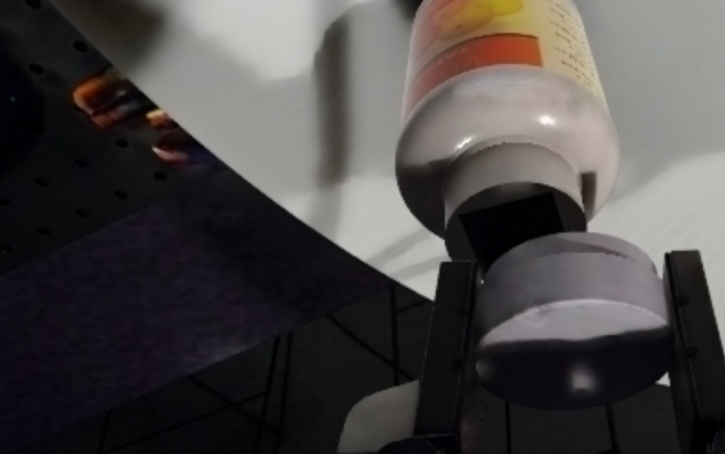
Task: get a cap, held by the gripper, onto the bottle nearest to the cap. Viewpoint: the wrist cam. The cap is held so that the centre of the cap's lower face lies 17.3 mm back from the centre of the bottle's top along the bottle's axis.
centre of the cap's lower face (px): (571, 288)
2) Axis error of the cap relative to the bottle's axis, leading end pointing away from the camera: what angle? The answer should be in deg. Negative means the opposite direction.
-6.2
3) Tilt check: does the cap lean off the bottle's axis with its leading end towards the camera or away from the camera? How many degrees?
towards, 6.2°
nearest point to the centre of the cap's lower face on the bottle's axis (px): (522, 295)
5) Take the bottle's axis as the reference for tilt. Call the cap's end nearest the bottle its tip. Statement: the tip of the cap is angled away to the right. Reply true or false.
true
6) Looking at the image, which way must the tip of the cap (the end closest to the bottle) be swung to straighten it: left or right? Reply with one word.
left
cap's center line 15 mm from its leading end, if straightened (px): (581, 349)
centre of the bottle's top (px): (517, 236)
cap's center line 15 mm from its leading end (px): (575, 354)
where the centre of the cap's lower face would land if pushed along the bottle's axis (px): (561, 229)
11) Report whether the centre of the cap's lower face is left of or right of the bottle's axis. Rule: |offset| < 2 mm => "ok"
right
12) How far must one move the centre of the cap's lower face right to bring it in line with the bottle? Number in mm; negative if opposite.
-10.0
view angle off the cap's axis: 55.5°
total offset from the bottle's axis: 10.0 mm
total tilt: 7.5°
